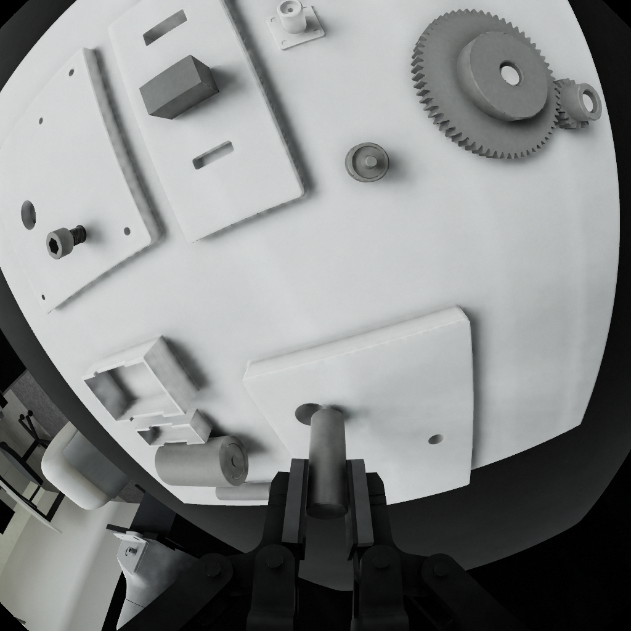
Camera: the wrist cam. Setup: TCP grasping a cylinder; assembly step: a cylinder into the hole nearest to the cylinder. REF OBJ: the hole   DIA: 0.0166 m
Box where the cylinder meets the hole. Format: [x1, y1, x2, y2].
[230, 350, 400, 520]
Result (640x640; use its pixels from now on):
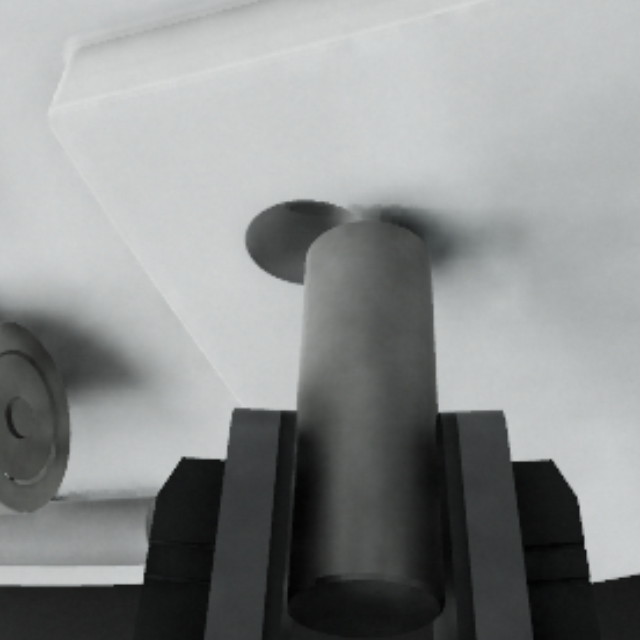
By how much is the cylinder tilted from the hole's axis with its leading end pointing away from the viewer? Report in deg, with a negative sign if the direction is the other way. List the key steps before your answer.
Leading end at x=368, y=260
30 mm back along its center line: x=366, y=456
If it were straight, that would be at x=360, y=458
The difference has a component of 2.5 px toward the viewer
At about 4.59 px/mm, that's 2.5 / 4.59 = 0.5 mm
Its rear end leans asin(0.5 / 30) = 1° that way, so its leading end points away from the viewer
=> +1
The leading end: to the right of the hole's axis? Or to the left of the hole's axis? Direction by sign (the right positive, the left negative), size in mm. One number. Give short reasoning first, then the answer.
Leading end at x=368, y=260, hole at x=309, y=245
Gap along the axis ≈ 3.7 mm
Pushed straight in, it lands at x=369, y=240
Its miss has a component of 59.4 px to the right
Scale that way ≈ 7.65 px/mm
Offset = 59.4 / 7.65 = 7.8 mm
=> +7.8
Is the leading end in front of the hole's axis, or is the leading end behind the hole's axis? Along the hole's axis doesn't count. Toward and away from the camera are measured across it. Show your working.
Leading end at x=368, y=260, hole at x=309, y=245
Gap along the axis ≈ 3.7 mm
Pushed straight in, it lands at x=369, y=240
Its miss has a component of 9.0 px toward the viewer
Scale that way ≈ 5.07 px/mm
Offset = 9.0 / 5.07 = 1.8 mm
=> In front
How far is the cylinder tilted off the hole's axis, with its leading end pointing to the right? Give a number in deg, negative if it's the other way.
-1
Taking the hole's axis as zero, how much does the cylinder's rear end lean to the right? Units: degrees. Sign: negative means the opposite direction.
+1
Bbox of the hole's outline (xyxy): [245, 201, 373, 285]
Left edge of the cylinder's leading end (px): x=306, y=257
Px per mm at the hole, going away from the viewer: 5.0
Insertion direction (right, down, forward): [0.06, -0.47, 0.88]
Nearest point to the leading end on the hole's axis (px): x=307, y=266
